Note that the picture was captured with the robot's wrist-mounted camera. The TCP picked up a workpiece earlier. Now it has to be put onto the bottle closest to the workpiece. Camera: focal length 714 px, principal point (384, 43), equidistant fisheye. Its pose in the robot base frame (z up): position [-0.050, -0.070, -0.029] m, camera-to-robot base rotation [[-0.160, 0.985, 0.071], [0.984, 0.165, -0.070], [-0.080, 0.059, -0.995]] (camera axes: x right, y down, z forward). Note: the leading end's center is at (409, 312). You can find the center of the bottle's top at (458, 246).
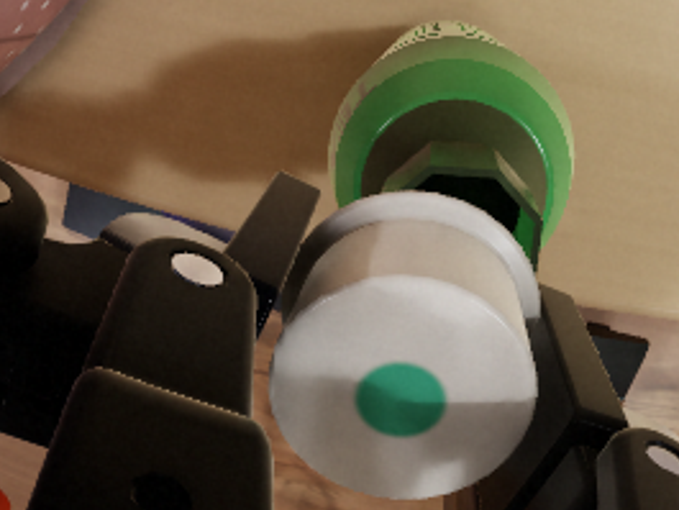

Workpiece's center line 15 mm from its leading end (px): (403, 364)
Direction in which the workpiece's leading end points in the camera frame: [0.08, -0.06, 0.99]
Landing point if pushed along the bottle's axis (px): (415, 263)
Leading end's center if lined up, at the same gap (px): (461, 293)
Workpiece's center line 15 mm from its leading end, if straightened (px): (403, 363)

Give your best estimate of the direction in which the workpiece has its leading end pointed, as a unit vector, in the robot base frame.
[-0.01, 0.00, -1.00]

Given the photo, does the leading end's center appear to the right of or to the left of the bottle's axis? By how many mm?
Left, 7.0 mm

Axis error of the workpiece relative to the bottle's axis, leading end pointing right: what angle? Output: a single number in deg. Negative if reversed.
0.1

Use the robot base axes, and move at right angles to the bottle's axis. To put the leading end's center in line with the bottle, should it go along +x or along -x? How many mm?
-x, 4.1 mm

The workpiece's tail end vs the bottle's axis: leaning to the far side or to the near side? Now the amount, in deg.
Far side, 0.3°

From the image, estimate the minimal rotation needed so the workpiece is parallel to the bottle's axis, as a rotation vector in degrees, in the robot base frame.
[0, 0, 0]

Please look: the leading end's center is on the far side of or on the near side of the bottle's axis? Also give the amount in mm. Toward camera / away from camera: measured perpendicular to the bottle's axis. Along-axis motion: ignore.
Far side, 3.1 mm

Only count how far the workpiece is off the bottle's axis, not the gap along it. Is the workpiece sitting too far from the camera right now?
Yes
